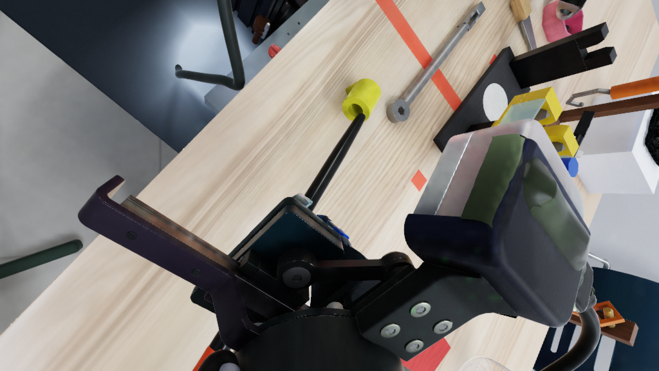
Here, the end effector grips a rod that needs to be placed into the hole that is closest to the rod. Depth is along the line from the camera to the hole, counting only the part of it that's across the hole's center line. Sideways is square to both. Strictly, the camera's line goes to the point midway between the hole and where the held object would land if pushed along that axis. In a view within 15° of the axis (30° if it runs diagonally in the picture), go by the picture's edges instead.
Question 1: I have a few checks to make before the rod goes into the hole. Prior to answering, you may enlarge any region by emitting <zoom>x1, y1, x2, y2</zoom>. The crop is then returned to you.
<zoom>320, 70, 420, 170</zoom>
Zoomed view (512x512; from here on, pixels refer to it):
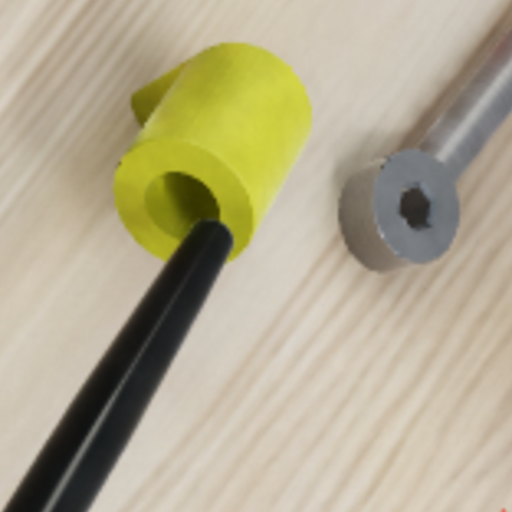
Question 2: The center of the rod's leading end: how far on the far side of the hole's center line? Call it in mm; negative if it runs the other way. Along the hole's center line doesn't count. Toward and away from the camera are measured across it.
-4.2
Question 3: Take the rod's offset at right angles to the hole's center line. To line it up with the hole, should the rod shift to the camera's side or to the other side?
the other side
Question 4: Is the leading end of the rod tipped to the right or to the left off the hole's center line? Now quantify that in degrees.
right, 0.3 deg
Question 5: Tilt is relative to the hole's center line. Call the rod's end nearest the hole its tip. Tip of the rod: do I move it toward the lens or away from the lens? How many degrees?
Away from the lens, 5.5°
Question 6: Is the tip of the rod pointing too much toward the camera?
Yes
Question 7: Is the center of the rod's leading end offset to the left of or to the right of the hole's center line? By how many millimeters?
right, 7.2 mm
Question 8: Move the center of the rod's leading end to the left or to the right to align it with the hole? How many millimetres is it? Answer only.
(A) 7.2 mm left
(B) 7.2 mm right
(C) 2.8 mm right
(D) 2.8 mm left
A
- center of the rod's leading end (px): [216, 230]
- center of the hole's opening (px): [182, 207]
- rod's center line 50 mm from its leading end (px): [88, 442]
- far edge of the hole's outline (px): [166, 234]
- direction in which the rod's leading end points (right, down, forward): [0.45, -0.77, 0.45]
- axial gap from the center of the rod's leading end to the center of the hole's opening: 5.0 mm
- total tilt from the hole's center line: 5.5 deg
